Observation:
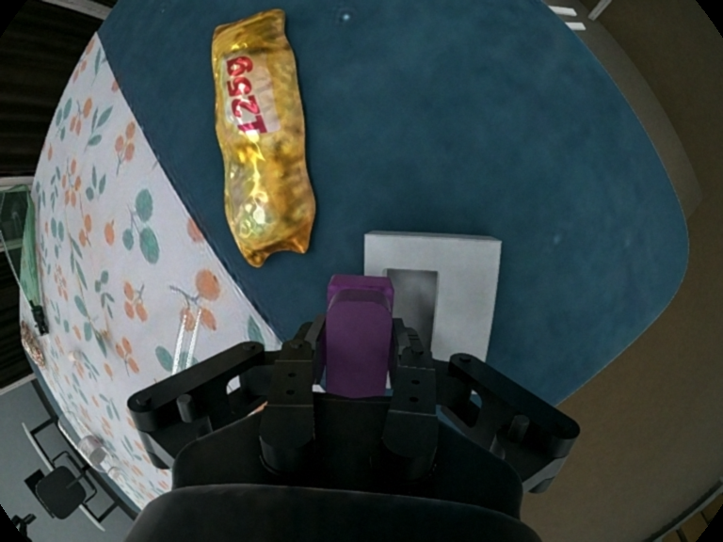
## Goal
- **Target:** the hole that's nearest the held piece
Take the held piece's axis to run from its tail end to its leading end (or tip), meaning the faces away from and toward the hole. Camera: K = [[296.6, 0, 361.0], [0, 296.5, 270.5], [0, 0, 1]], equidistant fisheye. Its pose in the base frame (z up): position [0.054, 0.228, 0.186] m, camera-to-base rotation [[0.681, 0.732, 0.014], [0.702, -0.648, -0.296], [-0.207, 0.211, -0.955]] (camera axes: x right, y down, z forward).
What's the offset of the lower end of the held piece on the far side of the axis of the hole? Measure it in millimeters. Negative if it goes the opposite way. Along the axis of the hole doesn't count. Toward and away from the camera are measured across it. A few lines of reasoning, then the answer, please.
Leading end at (359, 329), hole at (407, 323)
Gap along the axis ≈ 11.8 mm
Pushed straight in, it lands at (363, 322)
Its miss has a component of 13.6 px further from the camera
Scale that way ≈ 1.56 px/mm
Offset = 13.6 / 1.56 = 8.7 mm
Answer: 8.7

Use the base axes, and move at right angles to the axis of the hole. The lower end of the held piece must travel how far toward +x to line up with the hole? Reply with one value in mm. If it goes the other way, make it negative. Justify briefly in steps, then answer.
Move to the right ≈ 25.0 mm, along [0.87, 0.49, 0.00]
Move further from the camera ≈ -8.7 mm, along [0.49, -0.87, 0.00]
x: 25.0 × 0.87 + -8.7 × 0.49 = 17.5 mm
Answer: 17.5

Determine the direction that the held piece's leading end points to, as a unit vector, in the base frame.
[-0.14, -0.13, -0.98]

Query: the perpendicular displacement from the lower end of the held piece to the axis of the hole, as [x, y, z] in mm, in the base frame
[17.5, 19.9, 0.0]

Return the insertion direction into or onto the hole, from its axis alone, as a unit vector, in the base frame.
[0.00, 0.00, -1.00]

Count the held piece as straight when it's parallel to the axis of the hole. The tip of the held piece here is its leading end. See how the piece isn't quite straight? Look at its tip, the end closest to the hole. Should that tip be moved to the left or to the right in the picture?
Right

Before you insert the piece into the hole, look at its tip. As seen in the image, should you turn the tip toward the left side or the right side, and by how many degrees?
The right side, 11 degrees

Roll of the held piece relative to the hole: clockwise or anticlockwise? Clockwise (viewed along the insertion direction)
clockwise

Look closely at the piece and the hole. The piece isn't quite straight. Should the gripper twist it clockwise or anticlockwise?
anticlockwise

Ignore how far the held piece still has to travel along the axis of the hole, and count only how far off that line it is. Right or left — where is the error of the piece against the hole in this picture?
Left

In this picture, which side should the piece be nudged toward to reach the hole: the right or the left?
It should be nudged toward the right.

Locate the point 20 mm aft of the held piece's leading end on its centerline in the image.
(358, 346)

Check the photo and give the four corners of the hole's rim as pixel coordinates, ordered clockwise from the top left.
(382, 268), (439, 271), (430, 371), (378, 367)

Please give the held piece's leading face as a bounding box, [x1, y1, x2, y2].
[330, 273, 391, 377]

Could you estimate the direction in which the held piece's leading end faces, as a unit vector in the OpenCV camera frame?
[0.02, -0.23, 0.97]

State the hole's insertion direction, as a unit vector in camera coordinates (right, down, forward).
[0.21, -0.21, 0.96]

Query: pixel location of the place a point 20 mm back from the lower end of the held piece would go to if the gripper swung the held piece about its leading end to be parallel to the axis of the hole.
(350, 345)

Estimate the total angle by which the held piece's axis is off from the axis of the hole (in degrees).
11
